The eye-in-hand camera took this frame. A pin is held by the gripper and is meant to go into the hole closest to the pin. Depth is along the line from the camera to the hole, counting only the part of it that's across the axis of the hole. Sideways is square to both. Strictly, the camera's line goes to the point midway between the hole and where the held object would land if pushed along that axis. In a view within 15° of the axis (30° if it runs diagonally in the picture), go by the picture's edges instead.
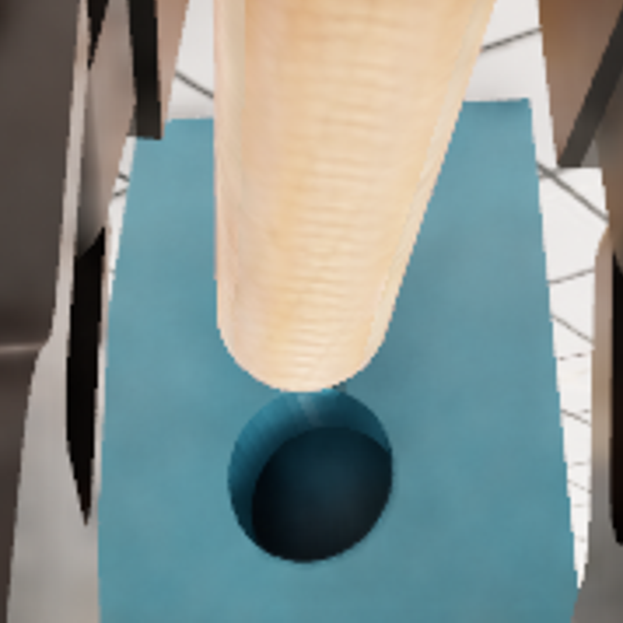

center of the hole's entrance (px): (310, 470)
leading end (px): (303, 311)
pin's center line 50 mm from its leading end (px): (329, 155)
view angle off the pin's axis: 21°
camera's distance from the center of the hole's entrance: 20.3 cm
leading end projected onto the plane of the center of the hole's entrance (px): (326, 371)
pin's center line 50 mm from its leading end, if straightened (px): (238, 143)
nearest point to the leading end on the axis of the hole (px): (283, 418)
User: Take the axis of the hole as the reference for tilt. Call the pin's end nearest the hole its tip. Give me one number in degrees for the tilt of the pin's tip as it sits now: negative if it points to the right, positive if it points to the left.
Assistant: +10°
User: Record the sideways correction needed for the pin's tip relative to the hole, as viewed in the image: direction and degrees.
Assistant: Right, 10°
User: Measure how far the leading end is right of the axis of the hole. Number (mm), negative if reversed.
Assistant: 8.8
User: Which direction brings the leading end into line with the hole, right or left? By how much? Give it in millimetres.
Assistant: left, 8.8 mm
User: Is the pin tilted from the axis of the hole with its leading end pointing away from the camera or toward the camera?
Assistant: away
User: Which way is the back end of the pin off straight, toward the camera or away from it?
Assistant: Toward the camera, by 7°.
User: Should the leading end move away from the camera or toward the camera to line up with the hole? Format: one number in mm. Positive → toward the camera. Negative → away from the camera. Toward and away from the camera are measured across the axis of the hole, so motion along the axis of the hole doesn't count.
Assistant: 12.9
